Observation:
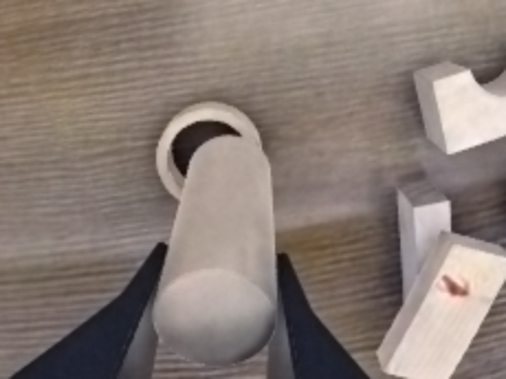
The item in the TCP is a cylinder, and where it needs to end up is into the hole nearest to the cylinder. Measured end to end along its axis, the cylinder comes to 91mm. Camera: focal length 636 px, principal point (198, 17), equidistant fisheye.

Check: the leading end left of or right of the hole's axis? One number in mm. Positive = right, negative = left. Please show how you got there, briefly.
Leading end at (229, 173), hole at (208, 160)
Gap along the axis ≈ 15.4 mm
Pushed straight in, it lands at (230, 162)
Its miss has a component of 21.9 px right
Scale that way ≈ 2.55 px/mm
Offset = 21.9 / 2.55 = 8.6 mm
=> 8.6
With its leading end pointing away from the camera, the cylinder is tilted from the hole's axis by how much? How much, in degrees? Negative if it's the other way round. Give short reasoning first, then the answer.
If it were straight, the cylinder would be seen about 17° from end-on
It's seen about 23° from end-on
Its tail end leans 23 - 17 = 6° farther from the camera, so its leading end points closer to the camera
=> -6
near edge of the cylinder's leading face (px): (236, 135)
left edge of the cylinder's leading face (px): (188, 167)
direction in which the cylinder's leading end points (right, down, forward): [0.08, -0.16, 0.98]
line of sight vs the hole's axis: 16°
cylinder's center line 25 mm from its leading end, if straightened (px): (227, 195)
